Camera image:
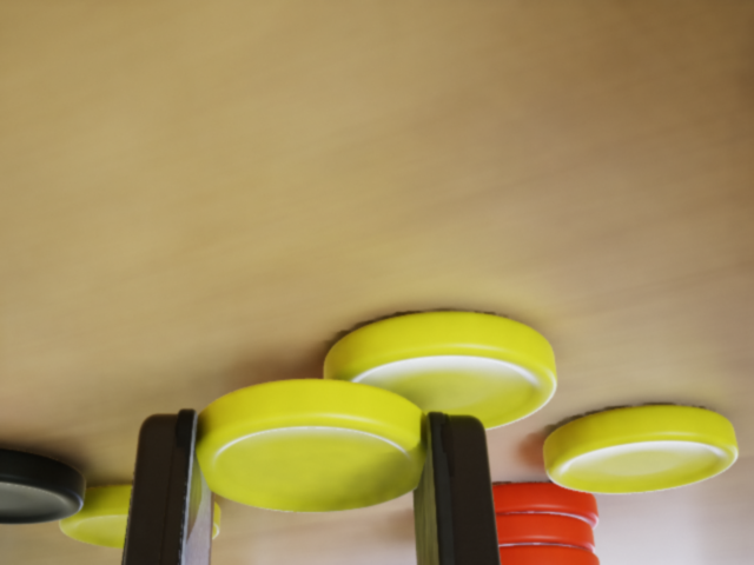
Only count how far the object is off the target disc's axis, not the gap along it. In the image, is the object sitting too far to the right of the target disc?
No

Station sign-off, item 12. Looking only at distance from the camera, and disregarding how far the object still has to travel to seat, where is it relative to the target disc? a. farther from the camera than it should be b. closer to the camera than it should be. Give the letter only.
b

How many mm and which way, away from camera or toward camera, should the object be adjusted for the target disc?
0.8 mm away from the camera.

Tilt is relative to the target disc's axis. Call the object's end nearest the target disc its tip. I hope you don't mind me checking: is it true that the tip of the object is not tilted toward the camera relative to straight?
Yes
